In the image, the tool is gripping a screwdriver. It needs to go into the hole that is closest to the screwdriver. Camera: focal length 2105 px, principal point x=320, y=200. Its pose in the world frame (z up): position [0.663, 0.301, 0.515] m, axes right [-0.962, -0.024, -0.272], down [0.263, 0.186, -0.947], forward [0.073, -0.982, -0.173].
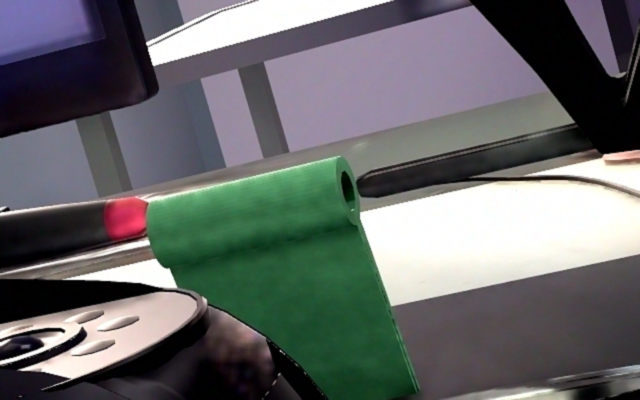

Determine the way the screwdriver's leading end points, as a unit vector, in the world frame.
[0.97, -0.22, 0.00]
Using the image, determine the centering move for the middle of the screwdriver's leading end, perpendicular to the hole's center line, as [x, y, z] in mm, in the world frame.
[-0.7, -3.3, -0.9]
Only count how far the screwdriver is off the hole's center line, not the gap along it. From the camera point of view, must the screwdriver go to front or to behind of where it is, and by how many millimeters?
To behind, 3 mm
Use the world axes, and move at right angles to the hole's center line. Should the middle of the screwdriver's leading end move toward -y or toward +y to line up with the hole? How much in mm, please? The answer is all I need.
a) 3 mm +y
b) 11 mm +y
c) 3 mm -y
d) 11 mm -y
c
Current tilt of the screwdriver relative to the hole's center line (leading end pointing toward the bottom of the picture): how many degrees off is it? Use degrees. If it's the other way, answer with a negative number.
0
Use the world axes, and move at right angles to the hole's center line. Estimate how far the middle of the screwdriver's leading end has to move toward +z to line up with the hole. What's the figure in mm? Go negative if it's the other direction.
-1
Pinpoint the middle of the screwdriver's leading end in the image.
x=359, y=187
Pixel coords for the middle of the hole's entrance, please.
x=348, y=190
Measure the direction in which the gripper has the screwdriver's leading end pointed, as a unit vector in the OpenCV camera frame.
[-0.93, 0.21, 0.29]
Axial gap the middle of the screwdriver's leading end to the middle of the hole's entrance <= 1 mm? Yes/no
No
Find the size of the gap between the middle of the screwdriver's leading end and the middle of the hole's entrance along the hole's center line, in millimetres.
4 mm
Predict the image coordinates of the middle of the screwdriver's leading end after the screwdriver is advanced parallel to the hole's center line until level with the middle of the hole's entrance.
x=344, y=190
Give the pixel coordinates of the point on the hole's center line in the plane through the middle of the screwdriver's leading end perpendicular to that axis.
x=363, y=187
